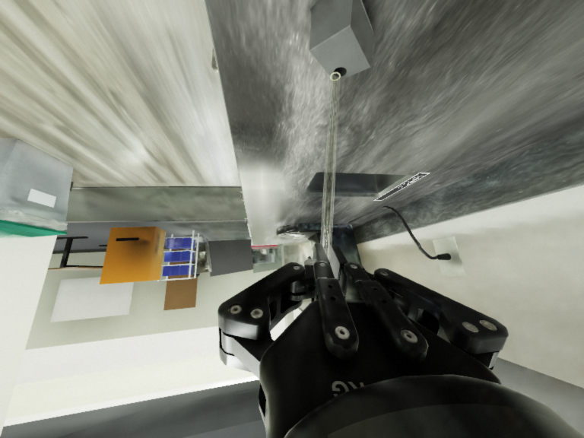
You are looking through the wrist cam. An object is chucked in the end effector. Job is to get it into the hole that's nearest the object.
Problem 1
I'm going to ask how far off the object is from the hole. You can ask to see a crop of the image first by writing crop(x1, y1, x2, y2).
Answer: crop(280, 50, 380, 150)
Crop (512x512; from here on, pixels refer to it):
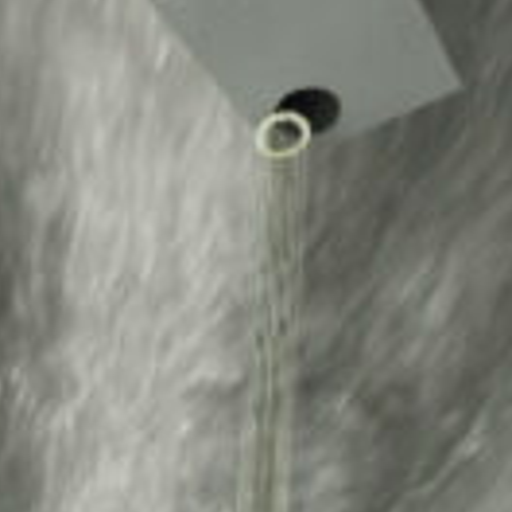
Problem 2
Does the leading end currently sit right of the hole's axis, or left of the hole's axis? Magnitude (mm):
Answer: 4.2 mm left
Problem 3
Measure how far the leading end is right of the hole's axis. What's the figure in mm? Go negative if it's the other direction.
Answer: -4.2
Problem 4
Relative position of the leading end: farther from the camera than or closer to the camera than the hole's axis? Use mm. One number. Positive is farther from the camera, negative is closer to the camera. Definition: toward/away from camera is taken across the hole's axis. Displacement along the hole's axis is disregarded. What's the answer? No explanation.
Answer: +3.9
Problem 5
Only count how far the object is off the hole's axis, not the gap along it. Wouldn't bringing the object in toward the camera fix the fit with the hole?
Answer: Yes
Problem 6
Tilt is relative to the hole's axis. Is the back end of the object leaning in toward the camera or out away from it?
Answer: toward
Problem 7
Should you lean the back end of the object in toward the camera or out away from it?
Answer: away
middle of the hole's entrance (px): (306, 113)
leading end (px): (282, 134)
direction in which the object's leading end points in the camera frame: [0.06, -1.00, 0.05]
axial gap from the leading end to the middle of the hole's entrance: 0.8 mm
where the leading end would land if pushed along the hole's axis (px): (282, 130)
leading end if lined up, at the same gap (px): (306, 117)
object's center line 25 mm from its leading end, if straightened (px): (272, 271)
